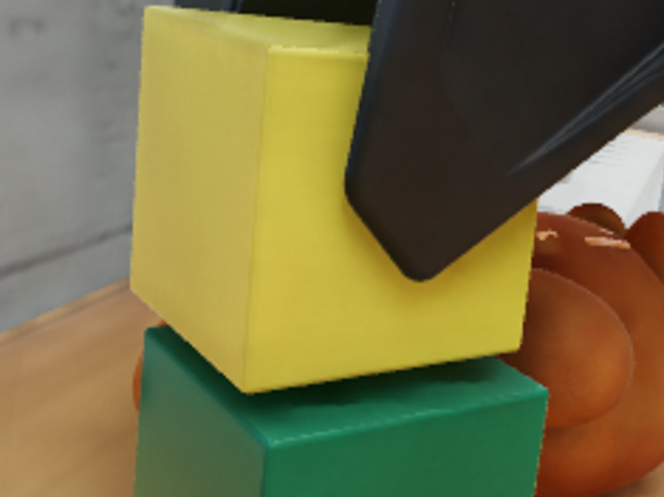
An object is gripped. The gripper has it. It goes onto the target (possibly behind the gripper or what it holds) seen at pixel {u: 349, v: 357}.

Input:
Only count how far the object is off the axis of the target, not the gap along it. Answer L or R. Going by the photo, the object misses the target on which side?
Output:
L

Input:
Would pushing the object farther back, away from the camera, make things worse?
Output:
Yes

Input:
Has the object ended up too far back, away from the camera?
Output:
Yes

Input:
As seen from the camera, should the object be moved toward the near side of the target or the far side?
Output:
near
